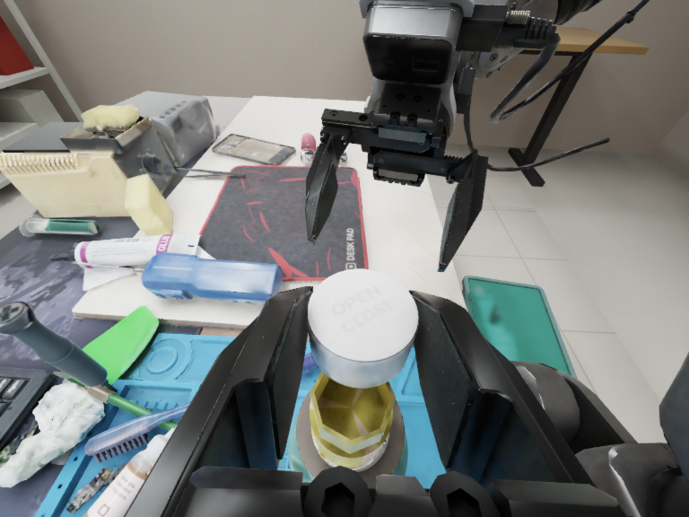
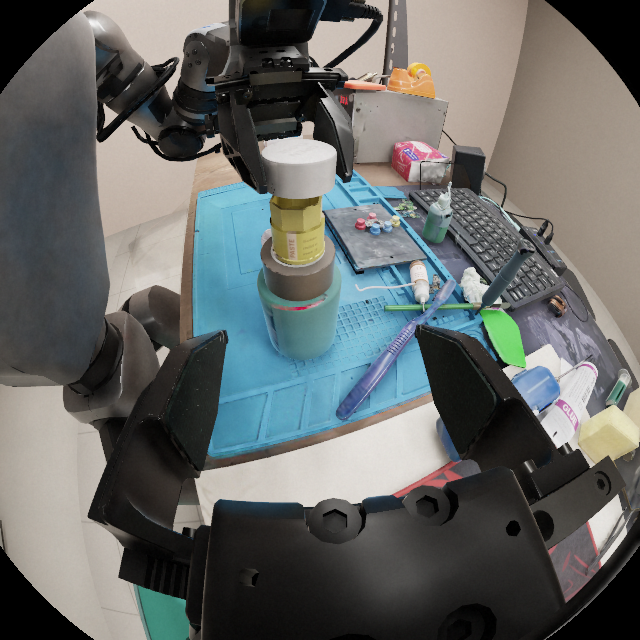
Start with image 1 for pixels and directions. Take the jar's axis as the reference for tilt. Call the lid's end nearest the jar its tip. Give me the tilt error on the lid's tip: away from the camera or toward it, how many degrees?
Toward the camera, 2°
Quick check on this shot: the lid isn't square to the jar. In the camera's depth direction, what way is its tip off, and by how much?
Toward the camera, 2°
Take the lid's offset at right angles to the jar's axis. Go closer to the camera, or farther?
Closer.
